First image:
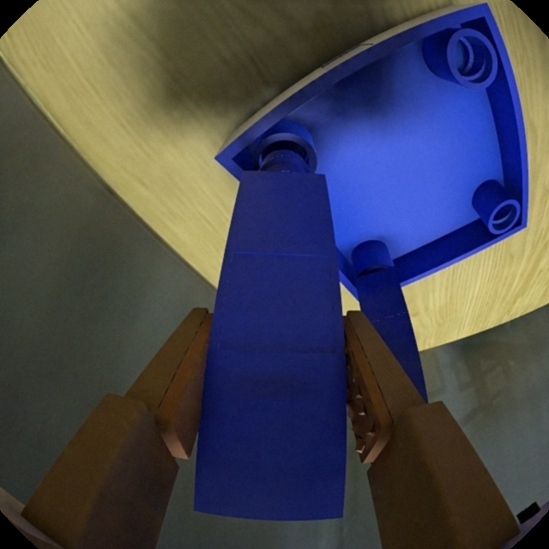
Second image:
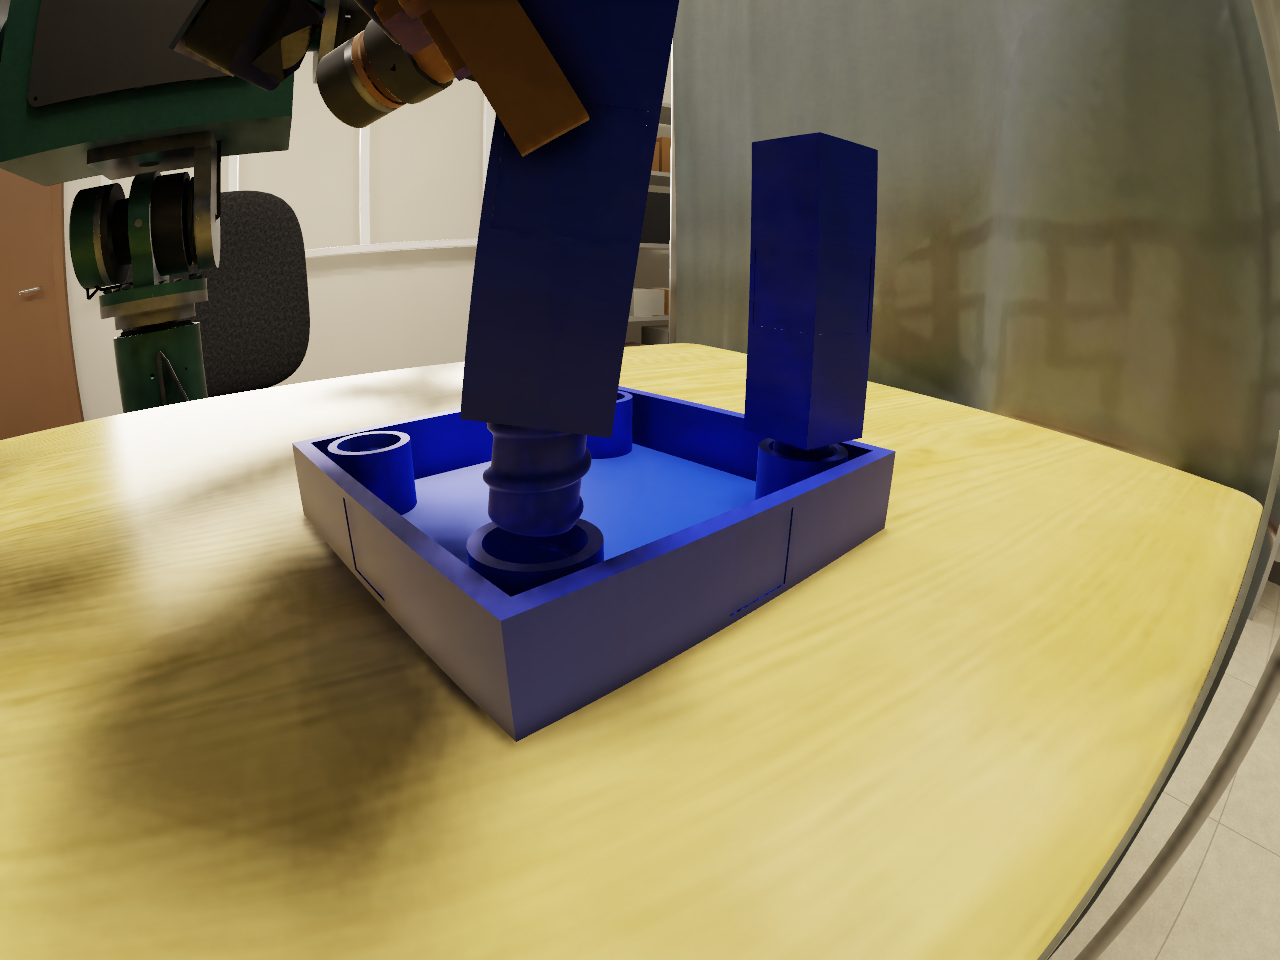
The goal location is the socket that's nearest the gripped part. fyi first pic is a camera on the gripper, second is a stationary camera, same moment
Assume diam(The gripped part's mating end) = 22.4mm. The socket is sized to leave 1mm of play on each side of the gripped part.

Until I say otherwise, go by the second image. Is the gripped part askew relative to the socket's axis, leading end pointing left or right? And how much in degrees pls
Left, 8 deg
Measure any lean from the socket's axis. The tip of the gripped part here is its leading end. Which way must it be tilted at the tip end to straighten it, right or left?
right
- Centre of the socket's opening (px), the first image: (284, 163)
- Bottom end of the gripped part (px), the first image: (283, 167)
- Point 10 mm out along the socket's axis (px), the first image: (284, 172)
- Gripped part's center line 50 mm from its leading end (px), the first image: (280, 252)
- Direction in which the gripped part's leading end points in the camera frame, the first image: [0.05, -0.85, 0.53]
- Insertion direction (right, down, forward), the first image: [0.04, -0.77, 0.64]
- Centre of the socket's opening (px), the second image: (534, 539)
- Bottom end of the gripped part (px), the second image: (532, 518)
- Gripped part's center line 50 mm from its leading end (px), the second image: (557, 293)
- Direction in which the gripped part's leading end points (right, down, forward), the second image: [-0.15, 0.93, 0.33]
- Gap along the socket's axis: 5 mm
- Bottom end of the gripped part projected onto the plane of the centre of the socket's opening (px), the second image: (533, 540)
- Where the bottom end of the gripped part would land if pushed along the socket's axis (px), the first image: (283, 162)
